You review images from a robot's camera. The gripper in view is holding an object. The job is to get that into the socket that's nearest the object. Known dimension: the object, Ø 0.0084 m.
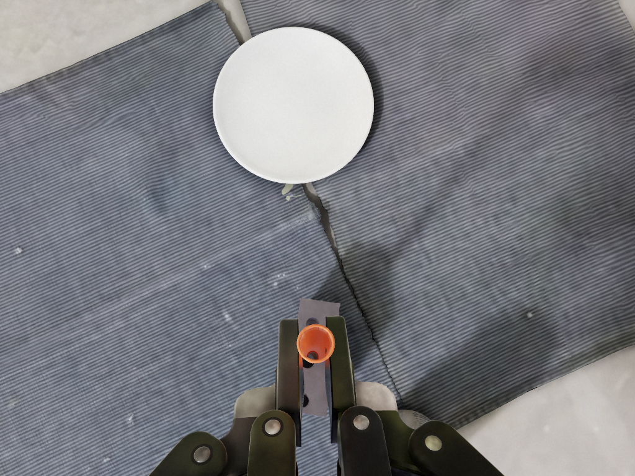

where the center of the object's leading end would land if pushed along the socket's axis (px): (312, 357)

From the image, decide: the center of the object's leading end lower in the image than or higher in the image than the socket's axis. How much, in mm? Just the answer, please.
higher, 2.7 mm
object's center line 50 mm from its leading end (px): (312, 356)

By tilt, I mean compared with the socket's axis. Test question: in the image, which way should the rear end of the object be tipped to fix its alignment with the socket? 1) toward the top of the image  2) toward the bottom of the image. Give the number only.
1
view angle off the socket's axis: 6°

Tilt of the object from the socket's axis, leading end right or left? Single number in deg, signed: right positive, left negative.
0
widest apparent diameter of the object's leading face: 12 px
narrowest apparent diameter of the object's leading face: 12 px
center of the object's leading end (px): (312, 357)
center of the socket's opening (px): (307, 361)

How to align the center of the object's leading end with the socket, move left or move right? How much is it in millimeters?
left, 3.7 mm
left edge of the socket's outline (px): (300, 361)
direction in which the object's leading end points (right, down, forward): [-0.01, 0.26, 0.96]
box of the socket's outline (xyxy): [300, 353, 314, 368]
